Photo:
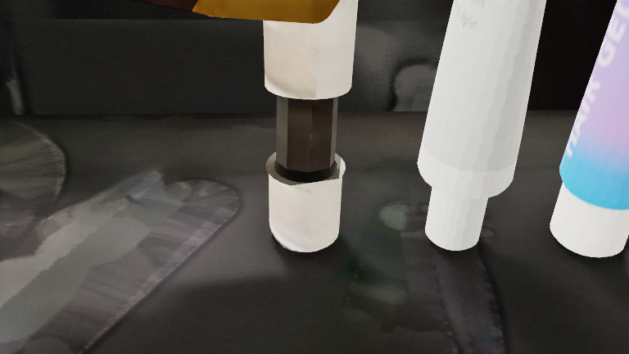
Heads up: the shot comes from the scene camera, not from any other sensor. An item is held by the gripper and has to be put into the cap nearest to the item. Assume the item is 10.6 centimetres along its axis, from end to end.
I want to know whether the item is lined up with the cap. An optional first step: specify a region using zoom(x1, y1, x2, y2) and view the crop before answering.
zoom(210, 0, 480, 270)
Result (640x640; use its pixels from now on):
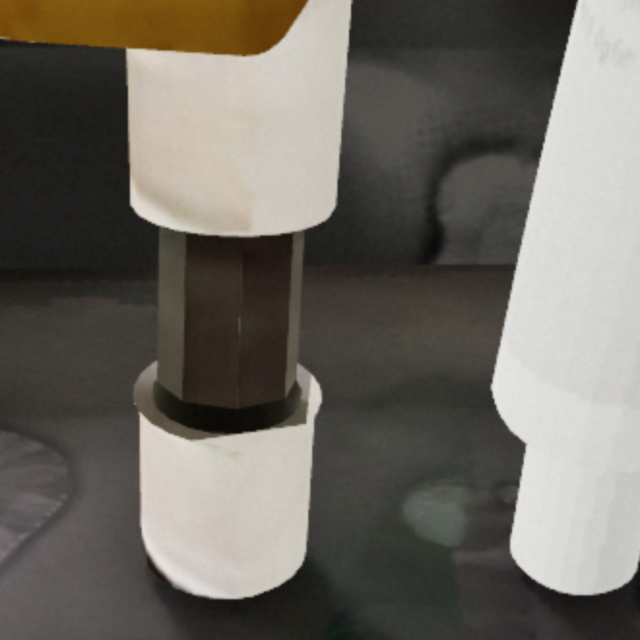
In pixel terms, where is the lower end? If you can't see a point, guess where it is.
(227,380)
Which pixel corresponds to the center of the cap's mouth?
(226,393)
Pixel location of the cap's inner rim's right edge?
(302,396)
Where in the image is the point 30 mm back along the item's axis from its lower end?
(232,141)
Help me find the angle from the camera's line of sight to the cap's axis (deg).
58 degrees
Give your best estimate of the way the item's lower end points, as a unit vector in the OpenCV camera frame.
[-0.03, 0.91, 0.42]
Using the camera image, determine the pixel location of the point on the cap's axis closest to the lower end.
(227,380)
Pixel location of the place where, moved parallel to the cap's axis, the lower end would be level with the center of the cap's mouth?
(226,393)
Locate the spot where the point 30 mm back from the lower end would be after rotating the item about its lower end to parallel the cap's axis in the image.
(235,155)
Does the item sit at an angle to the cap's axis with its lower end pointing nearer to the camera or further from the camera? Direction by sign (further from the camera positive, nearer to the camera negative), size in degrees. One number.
-9
